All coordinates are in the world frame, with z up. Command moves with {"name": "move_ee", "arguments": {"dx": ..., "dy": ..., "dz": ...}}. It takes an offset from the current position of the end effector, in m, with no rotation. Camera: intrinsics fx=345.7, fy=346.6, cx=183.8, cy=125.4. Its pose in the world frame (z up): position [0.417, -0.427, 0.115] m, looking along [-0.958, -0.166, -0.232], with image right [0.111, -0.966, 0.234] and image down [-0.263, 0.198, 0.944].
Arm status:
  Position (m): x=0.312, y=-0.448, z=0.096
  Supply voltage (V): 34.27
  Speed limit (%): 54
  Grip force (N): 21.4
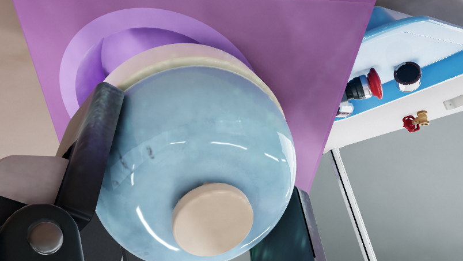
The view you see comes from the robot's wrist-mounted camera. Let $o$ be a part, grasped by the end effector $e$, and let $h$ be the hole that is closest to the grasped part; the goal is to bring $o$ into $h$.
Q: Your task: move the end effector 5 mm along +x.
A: {"name": "move_ee", "arguments": {"dx": 0.005, "dy": 0.000, "dz": 0.000}}
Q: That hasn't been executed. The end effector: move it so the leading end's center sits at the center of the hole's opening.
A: {"name": "move_ee", "arguments": {"dx": -0.012, "dy": 0.004, "dz": -0.015}}
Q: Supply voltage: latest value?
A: 34.27 V
